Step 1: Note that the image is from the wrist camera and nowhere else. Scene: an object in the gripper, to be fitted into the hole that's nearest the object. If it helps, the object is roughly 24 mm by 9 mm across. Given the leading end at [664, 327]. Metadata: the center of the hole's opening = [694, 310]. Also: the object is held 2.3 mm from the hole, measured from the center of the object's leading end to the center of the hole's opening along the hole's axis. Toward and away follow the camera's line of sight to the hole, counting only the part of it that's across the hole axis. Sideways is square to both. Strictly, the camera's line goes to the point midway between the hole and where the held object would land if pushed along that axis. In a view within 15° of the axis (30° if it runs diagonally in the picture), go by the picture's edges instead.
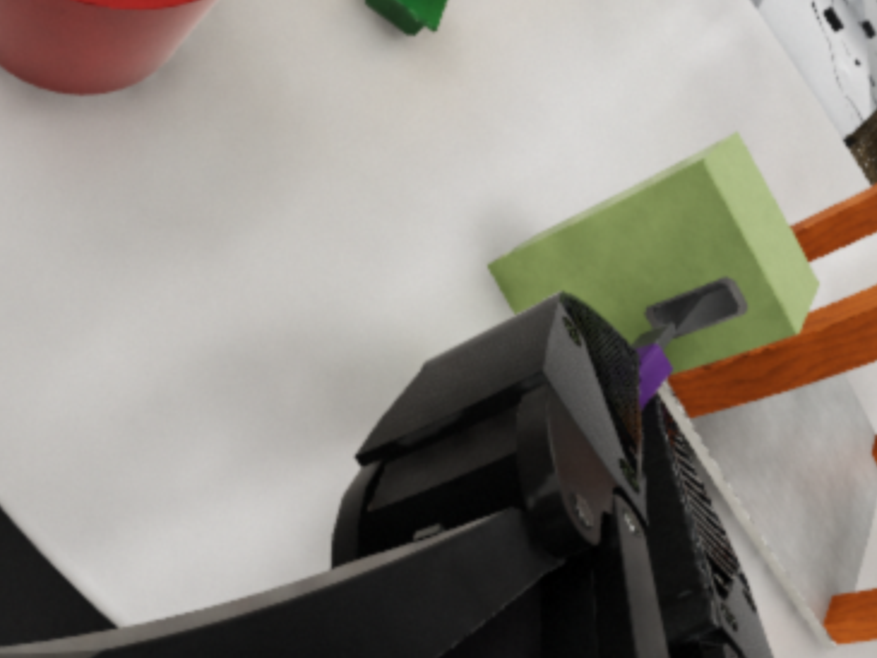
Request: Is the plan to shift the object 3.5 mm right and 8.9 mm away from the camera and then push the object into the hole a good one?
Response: Not yet. That move goes the wrong way. Tilt the object's back end 5° toward the camera, pivoting on its leading end. Shift the object 3.5 mm right and 8.9 mm toward the camera. Then push it straight in.
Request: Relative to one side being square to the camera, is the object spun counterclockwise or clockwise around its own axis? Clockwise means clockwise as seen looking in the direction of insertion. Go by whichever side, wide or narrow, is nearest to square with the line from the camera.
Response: clockwise
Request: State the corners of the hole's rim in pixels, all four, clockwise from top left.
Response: [649, 309], [725, 280], [742, 311], [666, 337]
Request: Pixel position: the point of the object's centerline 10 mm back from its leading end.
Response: [647, 347]
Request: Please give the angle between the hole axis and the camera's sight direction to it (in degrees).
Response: 35°
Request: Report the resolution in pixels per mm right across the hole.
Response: 3.7
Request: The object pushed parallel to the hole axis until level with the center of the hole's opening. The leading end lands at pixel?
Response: [667, 323]
